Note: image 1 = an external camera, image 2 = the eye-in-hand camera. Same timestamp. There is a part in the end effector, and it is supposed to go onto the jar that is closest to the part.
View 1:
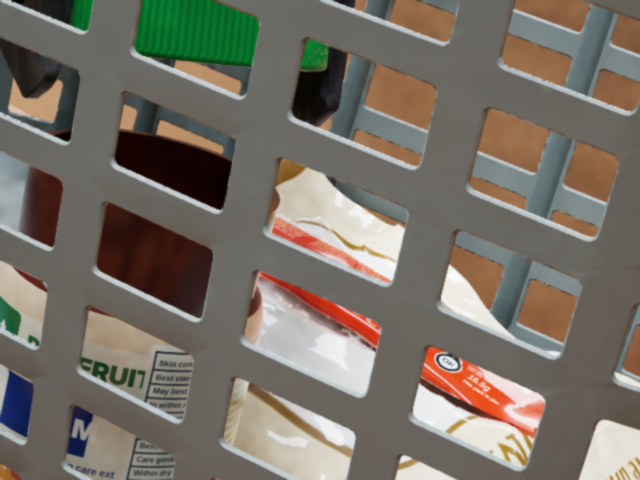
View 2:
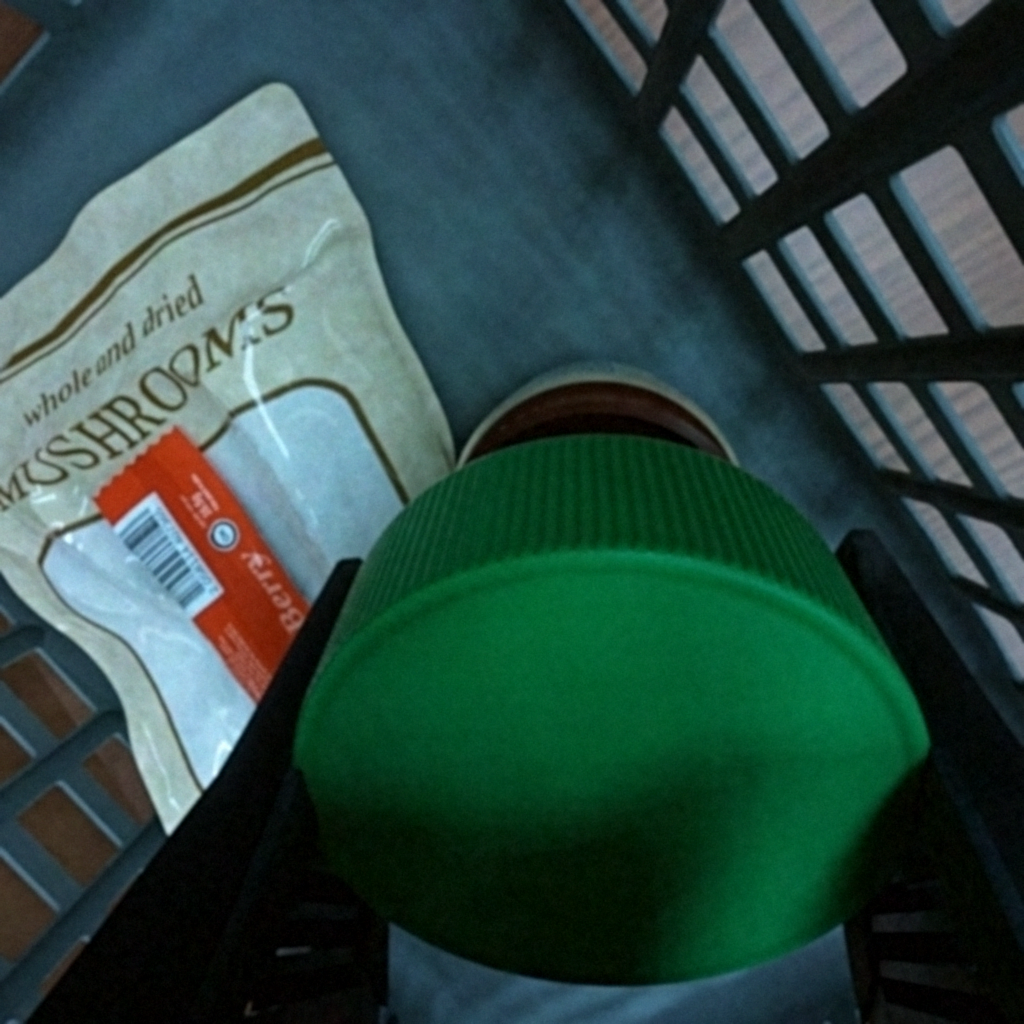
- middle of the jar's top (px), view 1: (157, 171)
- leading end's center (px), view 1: (179, 53)
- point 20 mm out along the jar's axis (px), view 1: (175, 89)
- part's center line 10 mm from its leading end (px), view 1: (183, 9)
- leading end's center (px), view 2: (591, 663)
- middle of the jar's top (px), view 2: (594, 569)
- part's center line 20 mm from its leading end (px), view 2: (597, 782)
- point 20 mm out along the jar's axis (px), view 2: (595, 614)
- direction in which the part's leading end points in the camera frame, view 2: [0.07, -0.47, 0.88]
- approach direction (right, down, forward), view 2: [0.11, -0.24, 0.96]
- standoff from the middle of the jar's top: 27 mm
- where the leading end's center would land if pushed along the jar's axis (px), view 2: (591, 591)
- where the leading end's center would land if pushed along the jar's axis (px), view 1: (154, 164)
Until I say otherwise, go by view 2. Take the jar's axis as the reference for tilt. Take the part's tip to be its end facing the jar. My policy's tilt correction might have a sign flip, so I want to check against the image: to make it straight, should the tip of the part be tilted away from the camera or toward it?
The tip should be tilted away from the camera.
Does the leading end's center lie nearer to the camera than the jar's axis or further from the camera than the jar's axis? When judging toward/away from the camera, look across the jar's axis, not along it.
further
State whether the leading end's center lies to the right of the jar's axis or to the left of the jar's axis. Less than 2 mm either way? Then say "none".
none
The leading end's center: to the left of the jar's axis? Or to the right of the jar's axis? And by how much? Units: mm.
left, 1 mm
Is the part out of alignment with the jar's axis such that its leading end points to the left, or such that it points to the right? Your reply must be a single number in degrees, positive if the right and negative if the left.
-1
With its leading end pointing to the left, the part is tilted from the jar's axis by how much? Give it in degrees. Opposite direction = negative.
+1
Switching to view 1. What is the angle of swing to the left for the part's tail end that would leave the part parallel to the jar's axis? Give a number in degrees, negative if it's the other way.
-7
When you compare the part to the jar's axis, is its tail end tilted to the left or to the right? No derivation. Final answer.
left
